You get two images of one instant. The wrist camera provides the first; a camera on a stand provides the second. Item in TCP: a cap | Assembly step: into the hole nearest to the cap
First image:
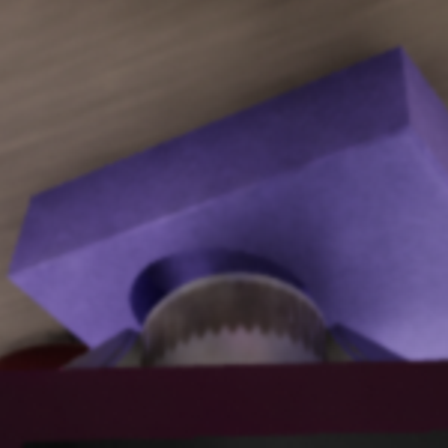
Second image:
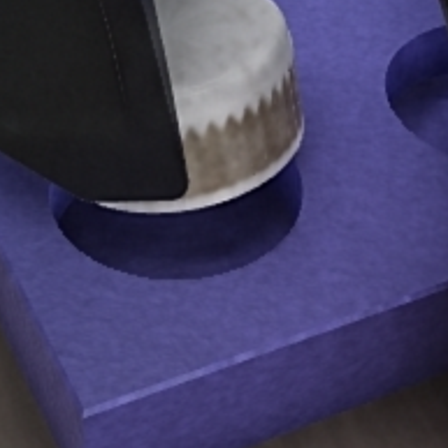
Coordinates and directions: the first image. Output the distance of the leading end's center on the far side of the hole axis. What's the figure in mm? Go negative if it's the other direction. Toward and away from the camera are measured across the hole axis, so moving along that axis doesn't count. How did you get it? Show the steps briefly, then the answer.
The first image: leading end at (234, 342), hole at (221, 307)
The second image: leading end at (180, 138), hole at (177, 188)
Let g be the gap along the axis, d the offset away from the first image's camera, and s the offset to the right in the first image
s ≈ 2.5 mm
In the first image it looks 4.9 mm out along the axis: 0.85 g + 0.53 d = 4.9
In the second image it looks 0.4 mm across the axis (right is positive): 0.98 d + 0.21 s = 0.4
Solving: g = 5.8 mm, d = -0.1 mm
Answer: -0.1
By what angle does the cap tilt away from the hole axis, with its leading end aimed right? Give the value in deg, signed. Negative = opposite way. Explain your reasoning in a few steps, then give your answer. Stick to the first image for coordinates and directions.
Leading end at (234, 342)
10 mm back along its center line: (236, 399)
If it were straight, that would be at (229, 406)
The difference has a component of 6.3 px right
At about 6.62 px/mm, that's 6.3 / 6.62 = 1.0 mm
Its back end leans asin(1.0 / 10) = 6° that way, so its leading end points left
Answer: -6
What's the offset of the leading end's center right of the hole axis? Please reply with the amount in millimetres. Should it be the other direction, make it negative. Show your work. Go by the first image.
Leading end at (234, 342), hole at (221, 307)
Gap along the axis ≈ 5.9 mm
Pushed straight in, it lands at (236, 308)
Its miss has a component of 15.1 px right
Scale that way ≈ 6.03 px/mm
Offset = 15.1 / 6.03 = 2.5 mm
Answer: 2.5
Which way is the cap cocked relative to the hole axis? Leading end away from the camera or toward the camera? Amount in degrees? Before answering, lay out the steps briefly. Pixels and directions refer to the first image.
If it were straight, the cap would be seen about 59° from end-on
It's seen about 50° from end-on
Its back end leans 59 - 50 = 9° toward the camera, so its leading end points away from the camera
Answer: away, 9°
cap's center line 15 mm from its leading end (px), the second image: (161, 33)
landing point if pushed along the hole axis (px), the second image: (180, 174)
